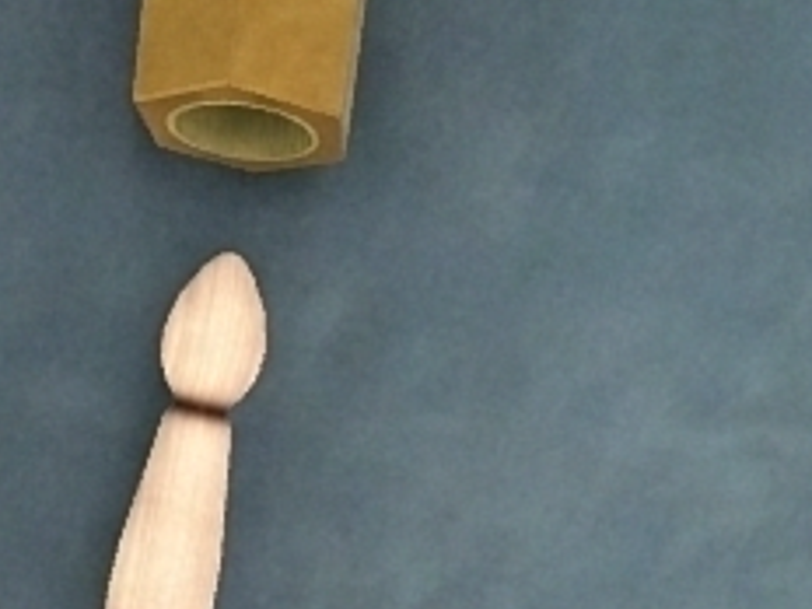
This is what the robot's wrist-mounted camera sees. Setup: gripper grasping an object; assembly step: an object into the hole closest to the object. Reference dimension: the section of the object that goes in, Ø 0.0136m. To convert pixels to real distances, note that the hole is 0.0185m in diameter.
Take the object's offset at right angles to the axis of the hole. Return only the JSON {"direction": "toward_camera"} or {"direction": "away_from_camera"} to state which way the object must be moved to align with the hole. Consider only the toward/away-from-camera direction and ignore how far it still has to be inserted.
{"direction": "away_from_camera"}
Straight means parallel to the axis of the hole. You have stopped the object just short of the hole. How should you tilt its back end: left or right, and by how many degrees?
Right, 5°
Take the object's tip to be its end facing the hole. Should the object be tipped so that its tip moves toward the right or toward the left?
Its tip should move toward the left.
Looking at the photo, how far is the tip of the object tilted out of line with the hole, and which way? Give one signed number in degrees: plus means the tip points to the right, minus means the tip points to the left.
5°
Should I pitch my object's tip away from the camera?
Yes.
